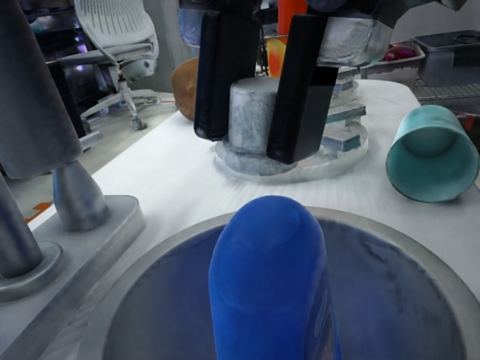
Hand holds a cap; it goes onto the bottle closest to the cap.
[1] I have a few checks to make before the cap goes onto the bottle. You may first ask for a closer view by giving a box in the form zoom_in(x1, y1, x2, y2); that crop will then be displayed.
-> zoom_in(130, 60, 380, 310)
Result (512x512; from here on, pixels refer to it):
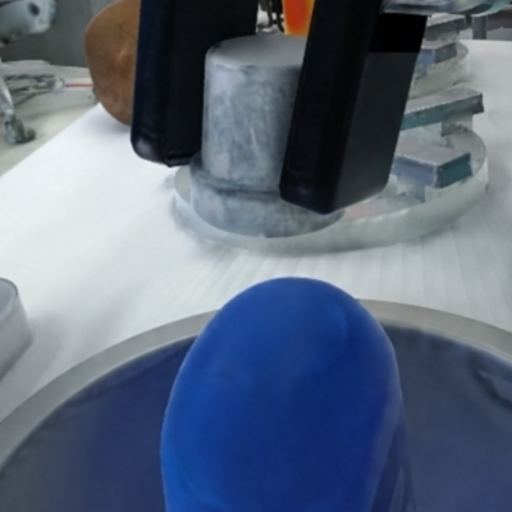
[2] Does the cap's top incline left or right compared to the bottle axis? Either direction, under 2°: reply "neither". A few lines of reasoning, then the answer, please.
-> Leading end at (270, 200)
20 mm back along its center line: (271, 79)
If it were straight, that would be at (254, 78)
The difference has a component of 16.4 px right
At about 6.76 px/mm, that's 16.4 / 6.76 = 2.4 mm
Its top leans asin(2.4 / 20) = 7° that way, so its leading end points left
So: Right
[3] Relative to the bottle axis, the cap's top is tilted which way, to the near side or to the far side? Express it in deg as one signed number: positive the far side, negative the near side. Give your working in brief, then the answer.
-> If it were straight, the cap would be seen about 67° from end-on
It's seen about 63° from end-on
Its top leans 67 - 63 = 4° to the near side, so its leading end points to the far side
So: -4
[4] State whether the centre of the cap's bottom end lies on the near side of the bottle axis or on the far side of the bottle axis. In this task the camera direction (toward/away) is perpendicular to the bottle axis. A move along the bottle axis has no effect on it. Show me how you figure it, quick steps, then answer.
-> Leading end at (270, 200), bottle at (279, 297)
Gap along the axis ≈ 20.9 mm
Pushed straight on, it lands at (283, 310)
Its miss has a component of 13.3 px to the near side
Scale that way ≈ 2.96 px/mm
Offset = 13.3 / 2.96 = 4.5 mm
So: Near side
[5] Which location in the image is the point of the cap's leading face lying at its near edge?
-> (274, 239)
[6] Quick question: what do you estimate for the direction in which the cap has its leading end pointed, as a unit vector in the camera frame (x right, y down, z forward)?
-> [0.02, 0.86, 0.50]
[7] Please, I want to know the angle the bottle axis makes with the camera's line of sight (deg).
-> 59°
